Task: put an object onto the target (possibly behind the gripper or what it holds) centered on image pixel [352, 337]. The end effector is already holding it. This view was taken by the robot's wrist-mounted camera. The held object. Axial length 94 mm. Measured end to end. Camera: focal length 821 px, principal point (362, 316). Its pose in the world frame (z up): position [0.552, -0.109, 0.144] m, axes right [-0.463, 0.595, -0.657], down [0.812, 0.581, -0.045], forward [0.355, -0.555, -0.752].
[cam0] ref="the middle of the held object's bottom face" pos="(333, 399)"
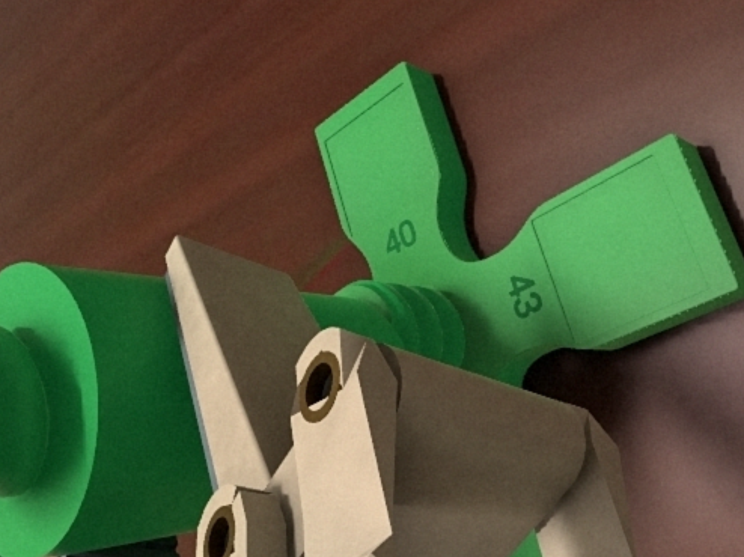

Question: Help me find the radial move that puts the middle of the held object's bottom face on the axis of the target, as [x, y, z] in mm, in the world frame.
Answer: [-11.6, -5.7, 0.0]
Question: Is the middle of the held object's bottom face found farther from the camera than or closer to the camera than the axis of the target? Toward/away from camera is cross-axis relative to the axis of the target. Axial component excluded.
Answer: Farther
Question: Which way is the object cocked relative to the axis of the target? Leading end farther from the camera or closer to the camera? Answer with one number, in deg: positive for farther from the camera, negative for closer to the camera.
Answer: 1
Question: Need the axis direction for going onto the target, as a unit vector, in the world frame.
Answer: [0.00, 0.00, -1.00]
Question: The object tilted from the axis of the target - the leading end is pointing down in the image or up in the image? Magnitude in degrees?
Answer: 0°
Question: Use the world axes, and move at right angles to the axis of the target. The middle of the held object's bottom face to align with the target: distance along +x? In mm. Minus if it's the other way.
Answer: -11.6
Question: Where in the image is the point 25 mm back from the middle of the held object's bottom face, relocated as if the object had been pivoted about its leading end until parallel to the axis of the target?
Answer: (238, 403)
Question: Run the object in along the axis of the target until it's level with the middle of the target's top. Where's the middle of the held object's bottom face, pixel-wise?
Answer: (343, 398)
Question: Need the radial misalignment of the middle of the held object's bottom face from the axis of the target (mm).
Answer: 12.9
